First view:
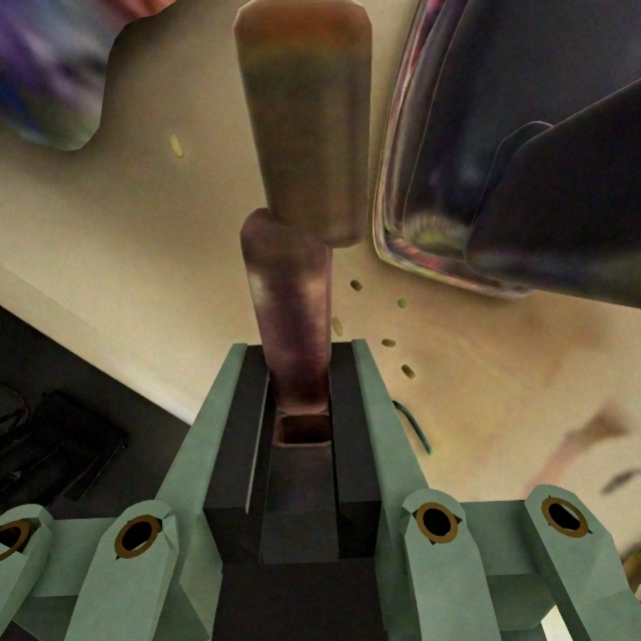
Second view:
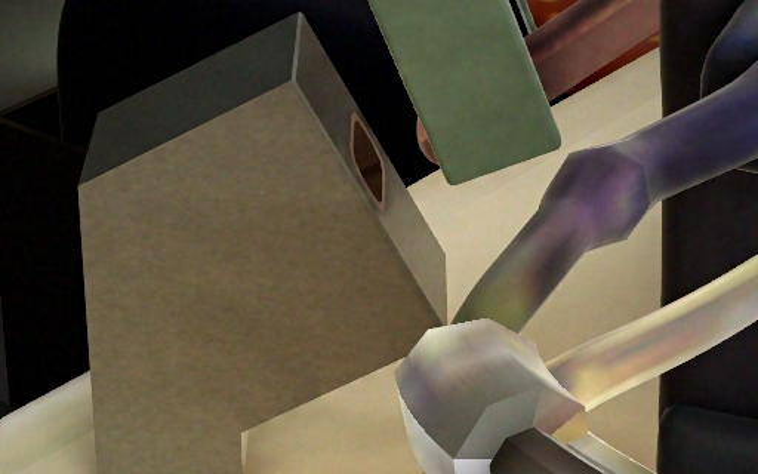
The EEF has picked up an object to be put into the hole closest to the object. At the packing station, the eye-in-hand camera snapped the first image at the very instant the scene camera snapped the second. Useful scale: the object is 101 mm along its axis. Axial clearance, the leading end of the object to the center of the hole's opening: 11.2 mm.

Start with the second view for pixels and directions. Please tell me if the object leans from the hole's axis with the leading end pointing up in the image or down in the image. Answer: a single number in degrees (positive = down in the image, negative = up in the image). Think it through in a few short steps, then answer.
Leading end at (423,145)
30 mm back along its center line: (550,59)
If it were straight, that would be at (561,78)
The difference has a component of 21.7 px up in the image
At about 5.22 px/mm, that's 21.7 / 5.22 = 4.2 mm
Its rear end leans asin(4.2 / 30) = 8° that way, so its leading end points down in the image
=> 8

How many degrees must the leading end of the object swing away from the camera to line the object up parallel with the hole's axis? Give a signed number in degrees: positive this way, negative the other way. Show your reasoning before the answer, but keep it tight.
Leading end at (423,145)
30 mm back along its center line: (550,59)
If it were straight, that would be at (561,78)
The difference has a component of 0.6 px towards the camera
At about 0.69 px/mm, that's 0.6 / 0.69 = 0.9 mm
Its rear end leans asin(0.9 / 30) = 2° that way, so its leading end points away from the camera
=> -2
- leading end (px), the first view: (305,404)
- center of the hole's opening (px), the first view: (305,428)
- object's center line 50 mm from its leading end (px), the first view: (293,299)
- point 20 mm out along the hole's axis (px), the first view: (304,393)
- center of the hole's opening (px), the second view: (368,160)
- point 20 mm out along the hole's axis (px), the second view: (458,116)
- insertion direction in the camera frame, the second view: [-0.88, 0.42, 0.23]
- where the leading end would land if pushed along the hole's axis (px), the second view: (373,169)
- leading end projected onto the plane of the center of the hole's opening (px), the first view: (305,423)

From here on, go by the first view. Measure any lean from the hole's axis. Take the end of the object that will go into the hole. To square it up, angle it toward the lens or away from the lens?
Toward the lens
